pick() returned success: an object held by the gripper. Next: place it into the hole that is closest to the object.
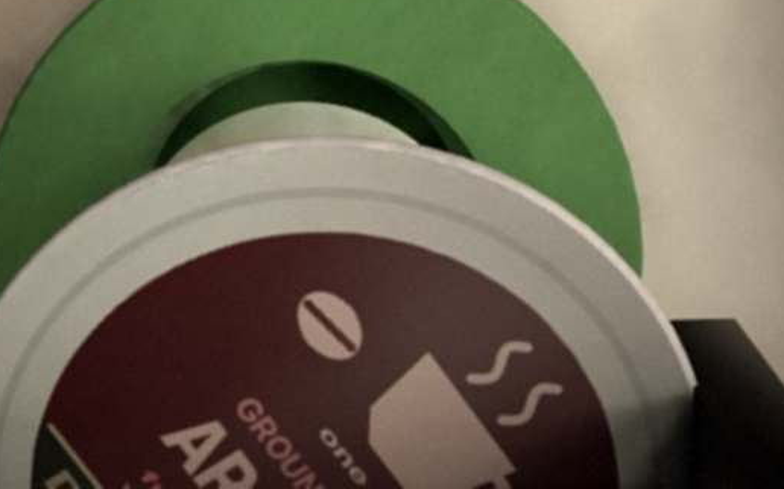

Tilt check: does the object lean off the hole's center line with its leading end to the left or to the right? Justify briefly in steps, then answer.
Leading end at (300, 264)
30 mm back along its center line: (313, 403)
If it were straight, that would be at (295, 331)
The difference has a component of 18.7 px to the right
At about 12.75 px/mm, that's 18.7 / 12.75 = 1.5 mm
Its back end leans asin(1.5 / 30) = 3° that way, so its leading end points to the left
Answer: Left
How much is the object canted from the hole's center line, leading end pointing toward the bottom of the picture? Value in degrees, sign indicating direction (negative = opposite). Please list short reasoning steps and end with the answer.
Leading end at (300, 264)
30 mm back along its center line: (313, 403)
If it were straight, that would be at (295, 331)
The difference has a component of 73.3 px toward the bottom of the picture
At about 12.54 px/mm, that's 73.3 / 12.54 = 5.8 mm
Its back end leans asin(5.8 / 30) = 11° that way, so its leading end points toward the top of the picture
Answer: -11
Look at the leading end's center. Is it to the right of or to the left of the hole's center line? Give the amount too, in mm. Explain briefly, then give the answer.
Leading end at (300, 264), hole at (300, 257)
Gap along the axis ≈ 3.8 mm
Pushed straight in, it lands at (301, 258)
Its miss has a component of 0.9 px to the right
Scale that way ≈ 9.11 px/mm
Offset = 0.9 / 9.11 = 0.1 mm
Answer: 0.1 mm right
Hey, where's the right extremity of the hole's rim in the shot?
(502, 261)
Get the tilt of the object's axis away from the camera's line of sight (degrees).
21
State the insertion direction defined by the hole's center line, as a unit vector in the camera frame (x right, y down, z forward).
[0.10, -0.04, 0.99]
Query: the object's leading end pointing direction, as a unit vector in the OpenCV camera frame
[0.05, -0.24, 0.97]
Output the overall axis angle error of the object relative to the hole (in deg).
12
